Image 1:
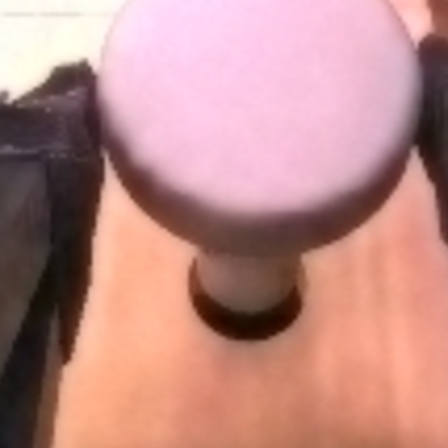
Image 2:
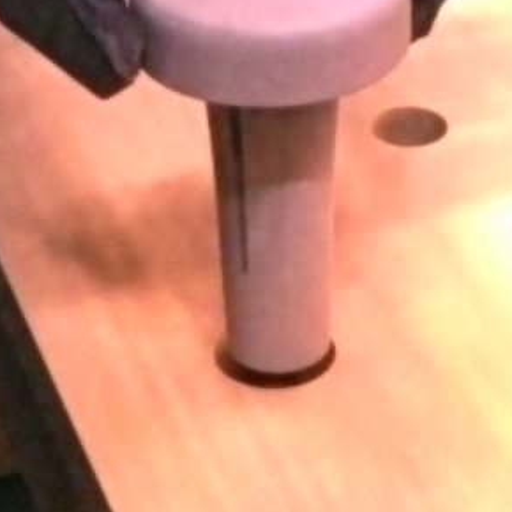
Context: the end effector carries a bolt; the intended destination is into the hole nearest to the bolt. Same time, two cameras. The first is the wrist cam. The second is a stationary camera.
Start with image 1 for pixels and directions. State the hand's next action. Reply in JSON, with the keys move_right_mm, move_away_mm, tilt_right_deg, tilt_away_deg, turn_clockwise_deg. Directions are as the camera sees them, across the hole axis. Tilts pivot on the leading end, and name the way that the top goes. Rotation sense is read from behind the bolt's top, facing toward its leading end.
{"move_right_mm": 0.2, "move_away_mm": -1.7, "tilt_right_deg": -1, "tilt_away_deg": 1, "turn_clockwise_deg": 0}
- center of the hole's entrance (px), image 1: (247, 283)
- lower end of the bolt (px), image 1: (247, 265)
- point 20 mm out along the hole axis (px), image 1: (249, 224)
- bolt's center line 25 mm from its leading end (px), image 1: (252, 190)
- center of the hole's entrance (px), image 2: (274, 351)
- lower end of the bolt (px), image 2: (278, 343)
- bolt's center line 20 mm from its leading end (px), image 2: (275, 217)
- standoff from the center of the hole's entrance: 2.3 mm
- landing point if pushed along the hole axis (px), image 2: (279, 358)
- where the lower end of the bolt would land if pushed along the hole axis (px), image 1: (247, 271)
